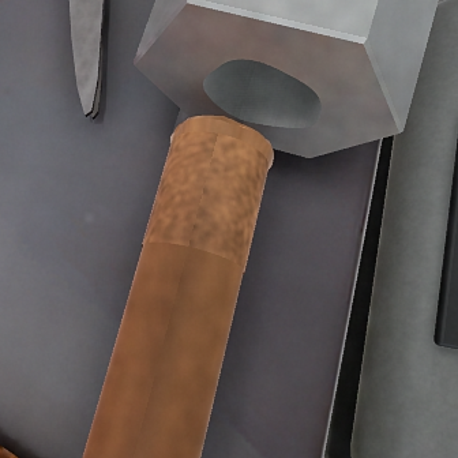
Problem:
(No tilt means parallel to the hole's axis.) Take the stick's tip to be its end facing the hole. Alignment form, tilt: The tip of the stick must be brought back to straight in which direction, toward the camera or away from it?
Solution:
The tip must be brought back 5° toward the camera.

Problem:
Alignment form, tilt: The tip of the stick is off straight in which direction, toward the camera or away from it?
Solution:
The tip is off straight by 5° away from the camera.

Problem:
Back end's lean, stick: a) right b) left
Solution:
a

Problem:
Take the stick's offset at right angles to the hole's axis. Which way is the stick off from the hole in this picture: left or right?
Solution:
left

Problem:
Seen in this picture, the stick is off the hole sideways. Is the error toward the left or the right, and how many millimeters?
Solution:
Toward the left, 4.2 mm

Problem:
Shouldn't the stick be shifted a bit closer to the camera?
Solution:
Yes

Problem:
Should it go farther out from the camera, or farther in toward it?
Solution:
Farther in toward the camera, 7.8 mm.
